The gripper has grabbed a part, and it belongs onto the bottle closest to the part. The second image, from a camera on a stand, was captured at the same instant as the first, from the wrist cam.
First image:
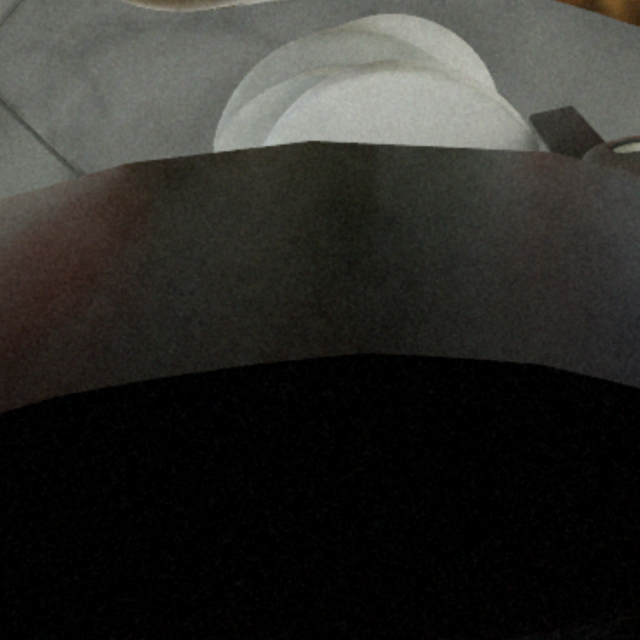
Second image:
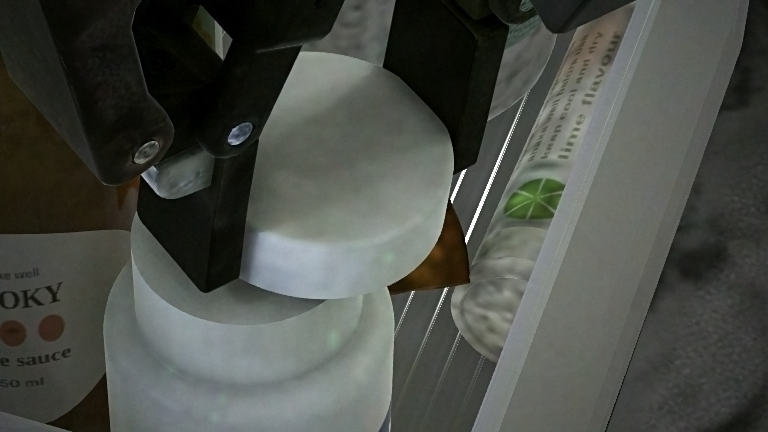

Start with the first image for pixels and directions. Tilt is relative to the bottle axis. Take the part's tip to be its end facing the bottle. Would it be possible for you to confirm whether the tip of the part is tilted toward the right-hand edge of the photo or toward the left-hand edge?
It is tilted toward the left-hand edge.

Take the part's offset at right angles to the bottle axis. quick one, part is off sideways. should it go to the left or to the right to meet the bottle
to the left

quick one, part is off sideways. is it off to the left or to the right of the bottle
to the right

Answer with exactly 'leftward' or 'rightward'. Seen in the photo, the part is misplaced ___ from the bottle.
rightward
